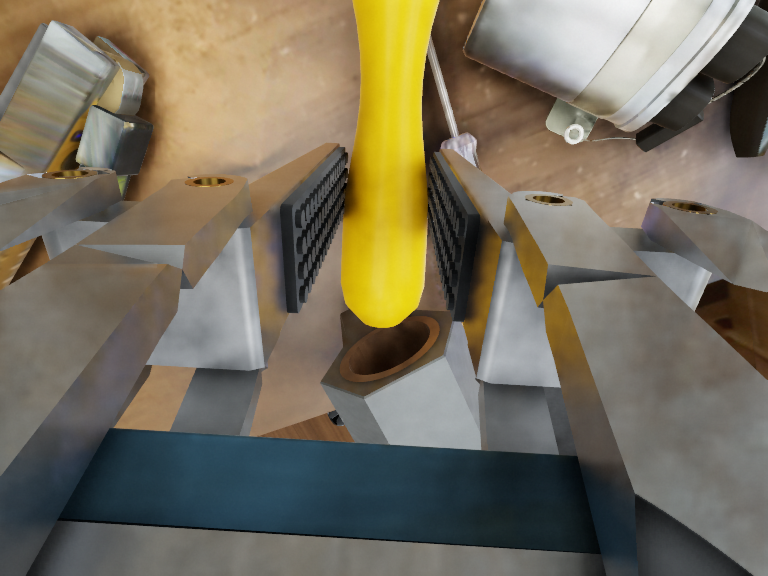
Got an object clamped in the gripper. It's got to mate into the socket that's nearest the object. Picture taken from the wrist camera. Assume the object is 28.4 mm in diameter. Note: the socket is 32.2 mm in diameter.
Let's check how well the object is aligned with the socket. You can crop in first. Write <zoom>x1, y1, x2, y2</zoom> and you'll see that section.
<zoom>100, 50, 550, 500</zoom>
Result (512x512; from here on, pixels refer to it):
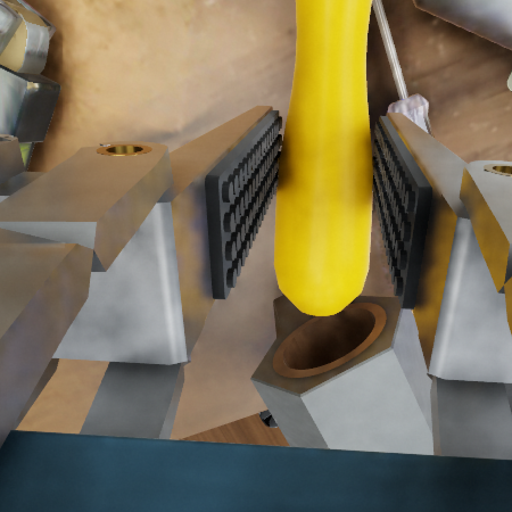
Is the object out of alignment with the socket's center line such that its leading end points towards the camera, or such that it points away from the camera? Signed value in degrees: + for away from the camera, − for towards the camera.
7
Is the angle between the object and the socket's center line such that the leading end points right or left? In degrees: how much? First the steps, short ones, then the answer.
Leading end at [319, 306]
50 mm back along its center line: [325, 140]
If it were straight, that would be at [244, 156]
The difference has a component of 78.1 px right
At about 3.61 px/mm, that's 78.1 / 3.61 = 21.6 mm
Its back end leans asin(21.6 / 50) = 26° that way, so its leading end points left
Answer: 26° left
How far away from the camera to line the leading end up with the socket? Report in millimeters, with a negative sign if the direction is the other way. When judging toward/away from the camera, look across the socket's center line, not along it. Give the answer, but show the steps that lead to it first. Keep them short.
Leading end at [319, 306], socket at [328, 336]
Gap along the axis ≈ 10.6 mm
Pushed straight in, it lands at [333, 333]
Its miss has a component of 0.1 px away from the camera
Scale that way ≈ 1.36 px/mm
Offset = 0.1 / 1.36 = 0.1 mm
Answer: -0.1
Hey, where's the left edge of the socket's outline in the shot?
[282, 360]
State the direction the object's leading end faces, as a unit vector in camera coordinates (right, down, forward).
[-0.03, 0.93, 0.36]
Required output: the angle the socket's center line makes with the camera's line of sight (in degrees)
65
